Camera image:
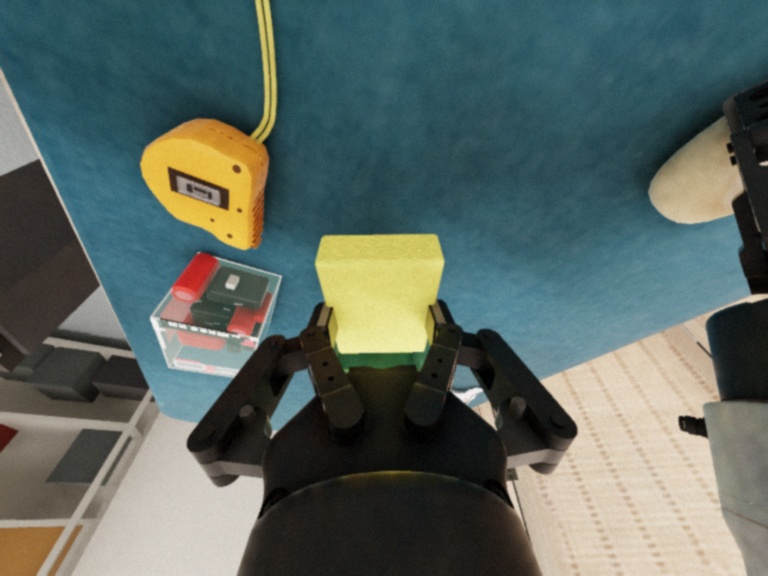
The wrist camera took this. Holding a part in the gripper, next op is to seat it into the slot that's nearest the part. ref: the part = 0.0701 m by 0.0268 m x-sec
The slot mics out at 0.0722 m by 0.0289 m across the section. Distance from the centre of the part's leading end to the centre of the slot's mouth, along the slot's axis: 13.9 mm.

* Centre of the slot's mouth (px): [379, 354]
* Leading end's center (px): [381, 339]
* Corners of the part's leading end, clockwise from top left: [342, 327], [420, 326], [424, 352], [339, 354]
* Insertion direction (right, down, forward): [-0.16, 0.66, 0.74]
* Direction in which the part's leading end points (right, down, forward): [0.00, 0.69, 0.73]
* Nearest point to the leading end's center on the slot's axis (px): [381, 347]
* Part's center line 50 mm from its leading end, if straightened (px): [392, 303]
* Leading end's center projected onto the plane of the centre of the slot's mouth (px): [379, 347]
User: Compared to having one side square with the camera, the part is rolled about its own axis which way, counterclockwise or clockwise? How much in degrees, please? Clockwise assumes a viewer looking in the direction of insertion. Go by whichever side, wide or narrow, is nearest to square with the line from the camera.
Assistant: Clockwise, 0.4°
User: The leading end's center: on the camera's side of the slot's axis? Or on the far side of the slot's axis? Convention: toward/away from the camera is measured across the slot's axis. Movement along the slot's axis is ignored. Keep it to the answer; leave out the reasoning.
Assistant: Far side
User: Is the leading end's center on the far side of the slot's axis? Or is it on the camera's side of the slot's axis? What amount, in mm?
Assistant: Far side, 7 mm
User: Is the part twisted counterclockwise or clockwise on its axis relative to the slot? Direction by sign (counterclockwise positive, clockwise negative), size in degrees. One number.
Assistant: 0.3
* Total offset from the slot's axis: 7 mm
